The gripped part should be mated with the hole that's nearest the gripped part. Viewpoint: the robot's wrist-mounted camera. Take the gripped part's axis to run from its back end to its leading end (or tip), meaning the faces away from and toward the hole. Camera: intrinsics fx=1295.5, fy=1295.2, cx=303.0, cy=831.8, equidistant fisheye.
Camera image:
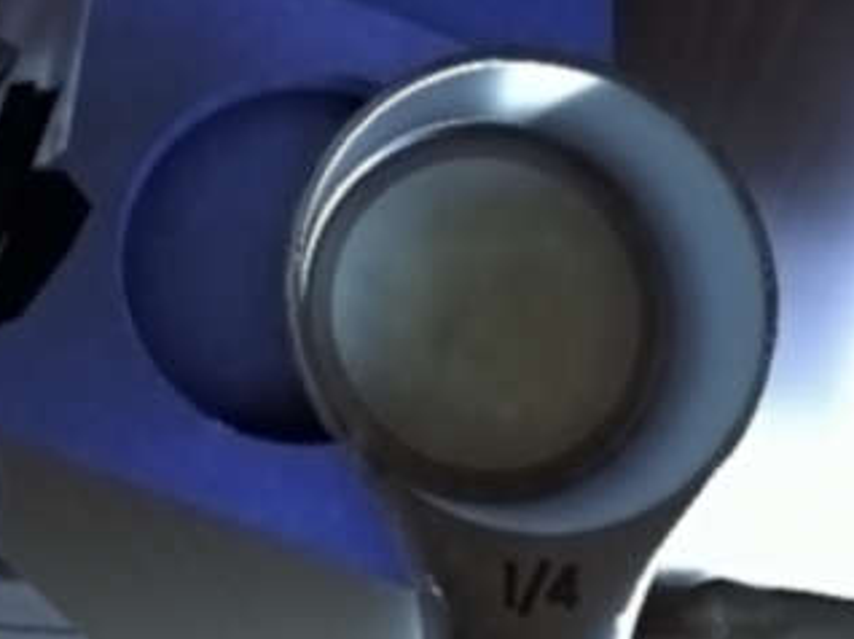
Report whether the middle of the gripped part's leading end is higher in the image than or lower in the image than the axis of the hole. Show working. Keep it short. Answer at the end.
Leading end at [489, 312], hole at [312, 255]
Gap along the axis ≈ 17.1 mm
Pushed straight in, it lands at [465, 319]
Its miss has a component of 60.3 px toward the bottom of the picture
Scale that way ≈ 6.81 px/mm
Offset = 60.3 / 6.81 = 8.9 mm
Answer: Lower

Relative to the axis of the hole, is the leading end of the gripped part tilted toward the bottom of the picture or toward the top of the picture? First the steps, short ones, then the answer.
Leading end at [489, 312]
20 mm back along its center line: [535, 297]
If it were straight, that would be at [523, 302]
The difference has a component of 6.2 px toward the top of the picture
At about 8.37 px/mm, that's 6.2 / 8.37 = 0.7 mm
Its back end leans asin(0.7 / 20) = 2° that way, so its leading end points toward the bottom of the picture
Answer: Down

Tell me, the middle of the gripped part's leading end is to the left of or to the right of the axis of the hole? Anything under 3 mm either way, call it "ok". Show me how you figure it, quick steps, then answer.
Leading end at [489, 312], hole at [312, 255]
Gap along the axis ≈ 17.1 mm
Pushed straight in, it lands at [465, 319]
Its miss has a component of 153.3 px right
Scale that way ≈ 6.98 px/mm
Offset = 153.3 / 6.98 = 22.0 mm
Answer: Right

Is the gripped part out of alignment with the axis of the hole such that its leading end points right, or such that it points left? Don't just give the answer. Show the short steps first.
Leading end at [489, 312]
20 mm back along its center line: [535, 297]
If it were straight, that would be at [523, 302]
The difference has a component of 11.8 px right
At about 8.38 px/mm, that's 11.8 / 8.38 = 1.4 mm
Its back end leans asin(1.4 / 20) = 4° that way, so its leading end points left
Answer: Left
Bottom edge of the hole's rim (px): [312, 447]
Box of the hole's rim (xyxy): [116, 71, 505, 445]
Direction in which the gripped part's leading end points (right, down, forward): [-0.13, -0.29, 0.95]
